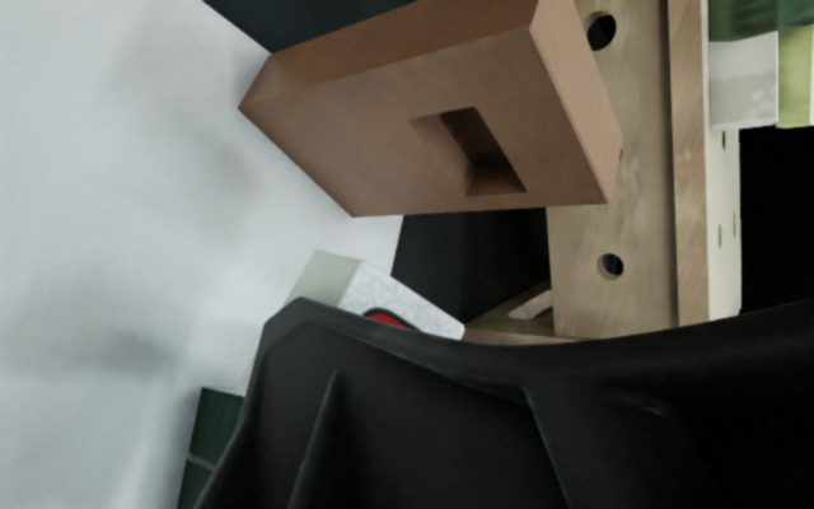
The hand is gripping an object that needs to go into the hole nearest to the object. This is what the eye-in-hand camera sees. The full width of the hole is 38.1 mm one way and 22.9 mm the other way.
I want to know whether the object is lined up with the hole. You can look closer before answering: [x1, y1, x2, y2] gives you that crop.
[160, 0, 600, 440]
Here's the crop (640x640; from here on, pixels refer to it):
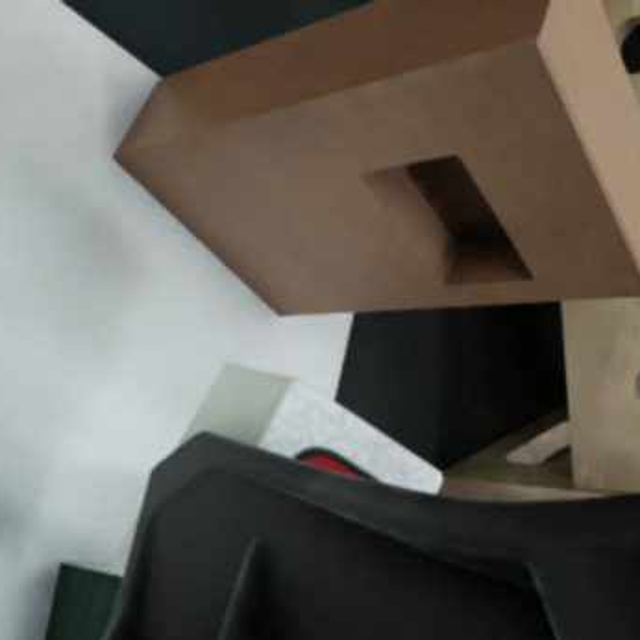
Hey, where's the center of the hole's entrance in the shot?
(449, 228)
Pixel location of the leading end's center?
(337, 417)
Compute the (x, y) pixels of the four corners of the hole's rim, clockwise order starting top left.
(358, 173), (458, 154), (534, 279), (443, 286)
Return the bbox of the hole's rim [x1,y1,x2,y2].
[358, 154, 534, 286]
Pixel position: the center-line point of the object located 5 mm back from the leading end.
(324, 444)
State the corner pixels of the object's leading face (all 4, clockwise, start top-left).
(225, 358), (296, 374), (446, 474), (368, 449)
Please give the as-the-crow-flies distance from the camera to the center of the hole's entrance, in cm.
16.2 cm
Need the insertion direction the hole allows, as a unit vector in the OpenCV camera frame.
[0.32, -0.86, 0.41]
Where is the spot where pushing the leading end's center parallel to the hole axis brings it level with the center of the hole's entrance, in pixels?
(425, 182)
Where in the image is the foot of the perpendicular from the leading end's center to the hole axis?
(372, 453)
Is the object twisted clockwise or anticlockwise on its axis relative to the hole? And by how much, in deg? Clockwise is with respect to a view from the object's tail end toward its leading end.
Anticlockwise, 9.2 degrees
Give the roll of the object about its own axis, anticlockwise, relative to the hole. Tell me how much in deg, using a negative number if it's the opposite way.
9.2
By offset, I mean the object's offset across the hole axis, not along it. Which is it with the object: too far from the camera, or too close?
Too close to the camera, 11.4 mm.
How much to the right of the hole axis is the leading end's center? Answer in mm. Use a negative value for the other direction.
-7.7
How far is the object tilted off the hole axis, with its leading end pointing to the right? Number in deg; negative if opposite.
6.7
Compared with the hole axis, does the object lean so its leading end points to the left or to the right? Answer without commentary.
Right
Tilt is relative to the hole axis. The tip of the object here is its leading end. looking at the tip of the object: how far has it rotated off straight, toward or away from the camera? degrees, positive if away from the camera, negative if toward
-11.6°
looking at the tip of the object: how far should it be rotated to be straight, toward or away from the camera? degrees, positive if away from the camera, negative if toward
+11.6°
